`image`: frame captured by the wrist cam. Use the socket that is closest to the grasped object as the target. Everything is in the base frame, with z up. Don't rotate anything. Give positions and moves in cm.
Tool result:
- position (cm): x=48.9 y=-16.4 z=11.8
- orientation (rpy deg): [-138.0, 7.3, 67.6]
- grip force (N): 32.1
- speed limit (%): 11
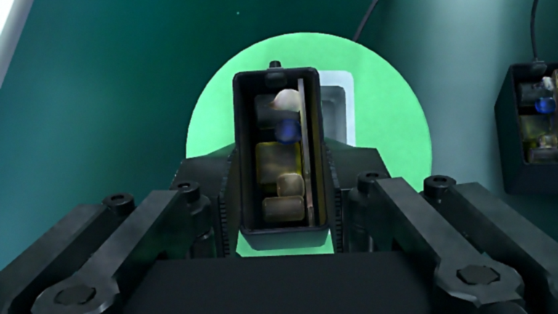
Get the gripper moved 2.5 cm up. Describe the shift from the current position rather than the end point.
x=0.0 y=0.0 z=2.5
